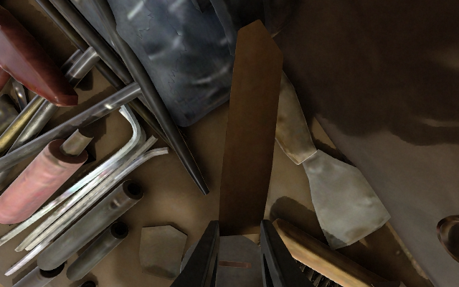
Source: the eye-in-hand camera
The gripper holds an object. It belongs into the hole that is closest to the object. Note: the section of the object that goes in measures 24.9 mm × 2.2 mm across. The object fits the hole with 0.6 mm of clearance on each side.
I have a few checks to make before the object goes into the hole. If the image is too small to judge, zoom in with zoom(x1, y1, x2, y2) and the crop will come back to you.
zoom(100, 37, 350, 287)
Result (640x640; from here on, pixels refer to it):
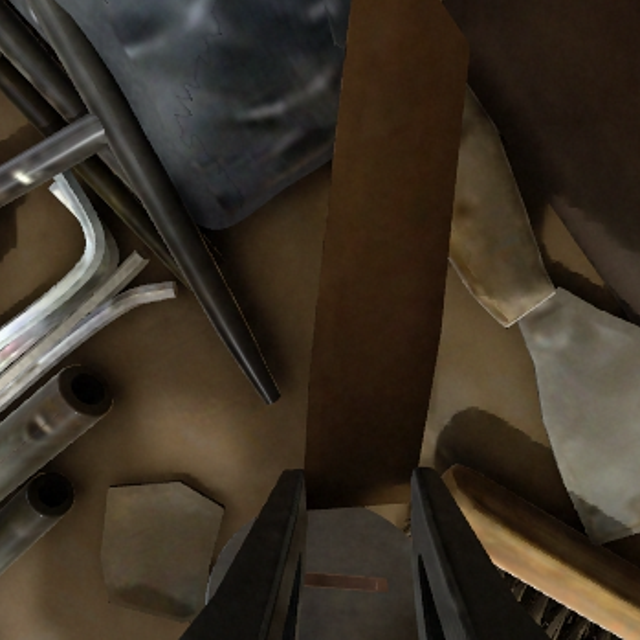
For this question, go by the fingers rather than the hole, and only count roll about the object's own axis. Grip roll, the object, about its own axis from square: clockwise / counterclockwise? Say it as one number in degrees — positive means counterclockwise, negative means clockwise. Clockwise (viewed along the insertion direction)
6
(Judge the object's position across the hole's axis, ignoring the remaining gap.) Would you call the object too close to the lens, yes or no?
Yes
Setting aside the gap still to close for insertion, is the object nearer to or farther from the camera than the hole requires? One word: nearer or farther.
nearer
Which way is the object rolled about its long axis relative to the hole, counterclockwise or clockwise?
counterclockwise
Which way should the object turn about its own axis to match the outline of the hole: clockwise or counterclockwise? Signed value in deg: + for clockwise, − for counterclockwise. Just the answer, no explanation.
6
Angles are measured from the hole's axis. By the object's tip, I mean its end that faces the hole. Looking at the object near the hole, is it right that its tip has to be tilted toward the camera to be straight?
Yes
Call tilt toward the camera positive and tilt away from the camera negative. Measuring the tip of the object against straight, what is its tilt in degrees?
-15°
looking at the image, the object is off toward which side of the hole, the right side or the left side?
the right side
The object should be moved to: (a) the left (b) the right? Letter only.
a
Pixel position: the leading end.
[356, 505]
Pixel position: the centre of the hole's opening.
[323, 580]
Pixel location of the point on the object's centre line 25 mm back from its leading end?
[365, 426]
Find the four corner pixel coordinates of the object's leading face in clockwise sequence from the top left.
[301, 504], [409, 499], [411, 507], [301, 512]
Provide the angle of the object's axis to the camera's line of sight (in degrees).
34
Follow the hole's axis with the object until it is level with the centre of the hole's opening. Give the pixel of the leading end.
[349, 594]
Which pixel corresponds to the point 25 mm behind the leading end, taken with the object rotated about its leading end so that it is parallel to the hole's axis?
[365, 405]
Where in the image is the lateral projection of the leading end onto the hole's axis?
[329, 494]
